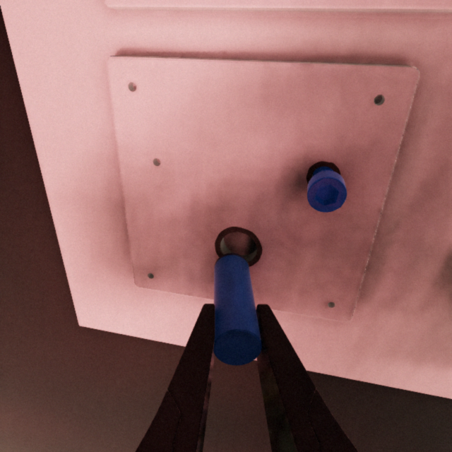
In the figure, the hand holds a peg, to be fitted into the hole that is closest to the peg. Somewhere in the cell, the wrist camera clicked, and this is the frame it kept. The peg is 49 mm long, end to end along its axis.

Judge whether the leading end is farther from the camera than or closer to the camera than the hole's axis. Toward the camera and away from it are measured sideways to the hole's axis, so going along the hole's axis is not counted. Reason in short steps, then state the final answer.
Leading end at (231, 267), hole at (238, 248)
Gap along the axis ≈ 3.1 mm
Pushed straight in, it lands at (232, 263)
Its miss has a component of 16.1 px farther from the camera
Scale that way ≈ 1.78 px/mm
Offset = 16.1 / 1.78 = 9.0 mm
So: Farther
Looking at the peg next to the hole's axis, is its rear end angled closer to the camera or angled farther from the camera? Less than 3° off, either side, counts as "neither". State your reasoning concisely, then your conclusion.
Leading end at (231, 267)
30 mm back along its center line: (234, 309)
If it were straight, that would be at (216, 311)
The difference has a component of 6.2 px closer to the camera
At about 1.95 px/mm, that's 6.2 / 1.95 = 3.2 mm
Its rear end leans asin(3.2 / 30) = 6° that way, so its leading end points farther from the camera
So: Closer
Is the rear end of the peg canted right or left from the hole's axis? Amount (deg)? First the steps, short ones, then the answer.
Leading end at (231, 267)
30 mm back along its center line: (234, 309)
If it were straight, that would be at (216, 311)
The difference has a component of 16.8 px right
At about 2.62 px/mm, that's 16.8 / 2.62 = 6.4 mm
Its rear end leans asin(6.4 / 30) = 12° that way, so its leading end points left
So: 12° right
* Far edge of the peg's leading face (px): (226, 281)
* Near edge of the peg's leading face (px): (236, 252)
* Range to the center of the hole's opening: 15.0 cm
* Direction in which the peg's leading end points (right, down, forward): [-0.02, -0.42, 0.91]
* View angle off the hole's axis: 33°
